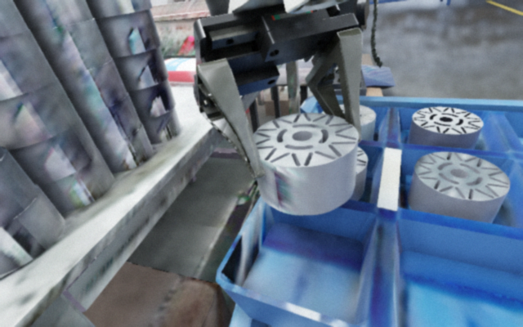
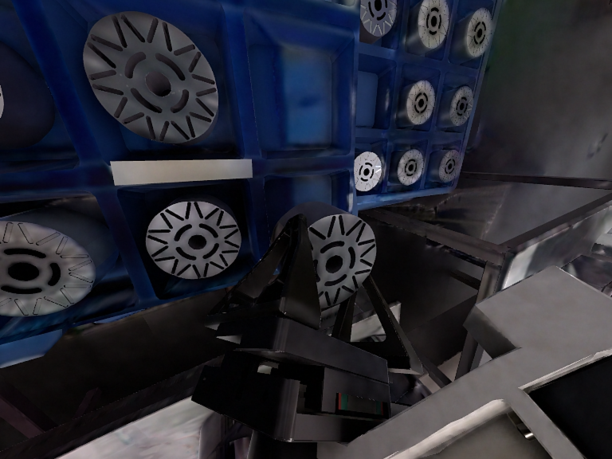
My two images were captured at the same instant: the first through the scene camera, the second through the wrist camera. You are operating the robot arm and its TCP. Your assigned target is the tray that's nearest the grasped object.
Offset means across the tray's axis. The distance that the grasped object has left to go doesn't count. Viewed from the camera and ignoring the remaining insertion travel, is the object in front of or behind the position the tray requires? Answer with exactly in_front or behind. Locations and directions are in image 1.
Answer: behind

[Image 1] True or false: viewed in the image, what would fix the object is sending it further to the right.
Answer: False
